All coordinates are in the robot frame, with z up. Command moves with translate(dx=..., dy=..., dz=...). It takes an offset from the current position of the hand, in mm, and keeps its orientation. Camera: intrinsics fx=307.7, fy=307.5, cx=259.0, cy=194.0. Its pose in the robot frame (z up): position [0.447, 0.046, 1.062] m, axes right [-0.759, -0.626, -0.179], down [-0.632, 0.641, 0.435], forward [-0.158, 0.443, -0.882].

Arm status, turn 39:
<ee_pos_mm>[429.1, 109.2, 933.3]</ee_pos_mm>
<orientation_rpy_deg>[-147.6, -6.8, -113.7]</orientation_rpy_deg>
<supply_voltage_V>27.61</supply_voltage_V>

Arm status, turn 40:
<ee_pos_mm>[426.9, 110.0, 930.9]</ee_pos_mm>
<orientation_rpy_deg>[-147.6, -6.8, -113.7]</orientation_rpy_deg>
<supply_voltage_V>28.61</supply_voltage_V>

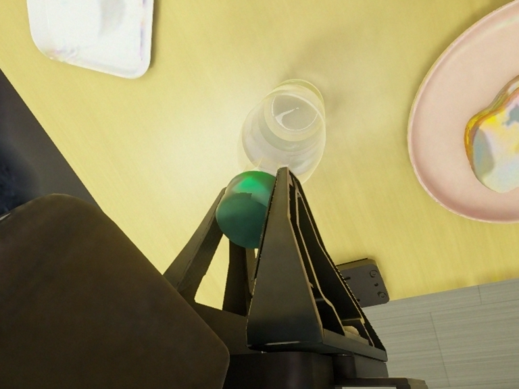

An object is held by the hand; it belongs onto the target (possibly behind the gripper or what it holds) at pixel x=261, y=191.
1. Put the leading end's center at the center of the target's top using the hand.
translate(dx=1.1, dy=-2.1, dz=-5.2)

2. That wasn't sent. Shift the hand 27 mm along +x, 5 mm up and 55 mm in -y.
translate(dx=27.0, dy=-55.0, dz=5.0)

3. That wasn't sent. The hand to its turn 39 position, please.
translate(dx=2.2, dy=-0.8, dz=2.4)

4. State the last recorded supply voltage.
28.61 V
